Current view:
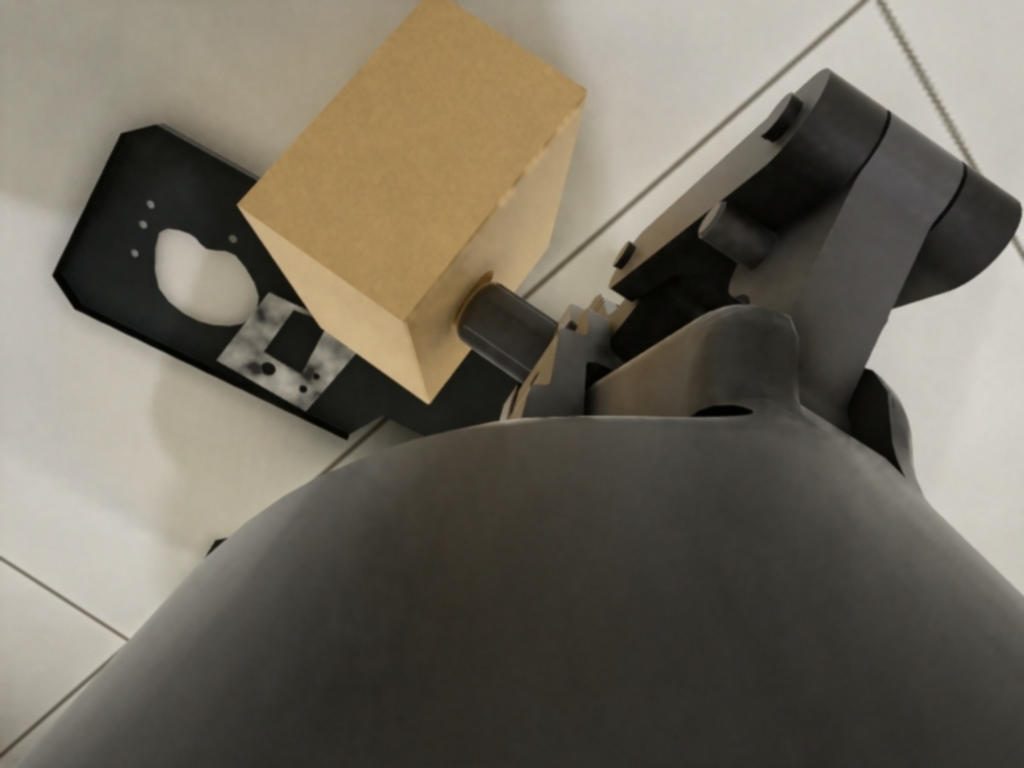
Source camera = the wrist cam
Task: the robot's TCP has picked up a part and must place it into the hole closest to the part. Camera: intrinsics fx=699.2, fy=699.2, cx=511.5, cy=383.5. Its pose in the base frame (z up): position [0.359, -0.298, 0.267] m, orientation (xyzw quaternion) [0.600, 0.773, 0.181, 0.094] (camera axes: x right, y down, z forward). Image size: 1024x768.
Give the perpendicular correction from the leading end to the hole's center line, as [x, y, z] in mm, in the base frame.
[0.2, 1.9, -4.7]
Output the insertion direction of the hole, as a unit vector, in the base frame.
[-0.27, -0.89, -0.36]
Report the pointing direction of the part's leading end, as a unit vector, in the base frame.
[-0.25, -0.89, -0.38]
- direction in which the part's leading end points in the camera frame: [-0.82, -0.57, 0.11]
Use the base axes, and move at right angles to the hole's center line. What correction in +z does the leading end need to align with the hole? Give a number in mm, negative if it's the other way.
-4.7
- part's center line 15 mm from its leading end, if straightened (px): (517, 338)
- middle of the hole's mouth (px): (472, 299)
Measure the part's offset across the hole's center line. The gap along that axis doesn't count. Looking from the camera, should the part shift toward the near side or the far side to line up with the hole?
Far side
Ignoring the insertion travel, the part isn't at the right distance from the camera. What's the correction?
Move it farther from the camera.
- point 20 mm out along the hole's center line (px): (534, 342)
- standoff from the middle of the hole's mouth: 1.3 mm
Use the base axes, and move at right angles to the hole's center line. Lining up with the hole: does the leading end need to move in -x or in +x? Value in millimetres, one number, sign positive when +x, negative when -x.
0.2
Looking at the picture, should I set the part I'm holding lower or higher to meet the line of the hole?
higher
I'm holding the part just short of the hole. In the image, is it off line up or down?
down
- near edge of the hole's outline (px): (466, 295)
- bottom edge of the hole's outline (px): (452, 329)
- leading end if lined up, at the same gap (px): (476, 302)
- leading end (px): (470, 305)
